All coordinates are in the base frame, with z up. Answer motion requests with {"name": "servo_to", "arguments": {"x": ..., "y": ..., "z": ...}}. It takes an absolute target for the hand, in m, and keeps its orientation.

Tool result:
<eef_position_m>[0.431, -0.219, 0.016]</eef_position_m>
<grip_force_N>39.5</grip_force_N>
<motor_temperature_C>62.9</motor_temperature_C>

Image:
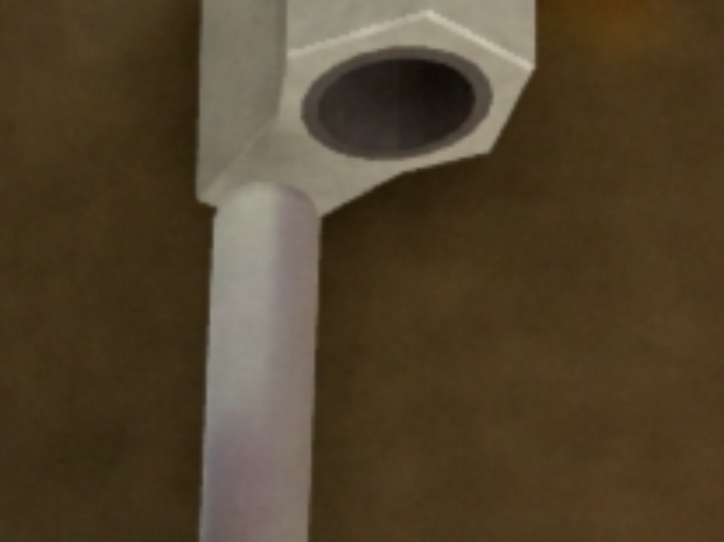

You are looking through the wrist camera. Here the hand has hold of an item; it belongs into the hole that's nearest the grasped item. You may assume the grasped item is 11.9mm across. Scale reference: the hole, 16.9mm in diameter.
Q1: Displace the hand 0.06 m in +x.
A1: {"name": "servo_to", "arguments": {"x": 0.491, "y": -0.219, "z": 0.016}}
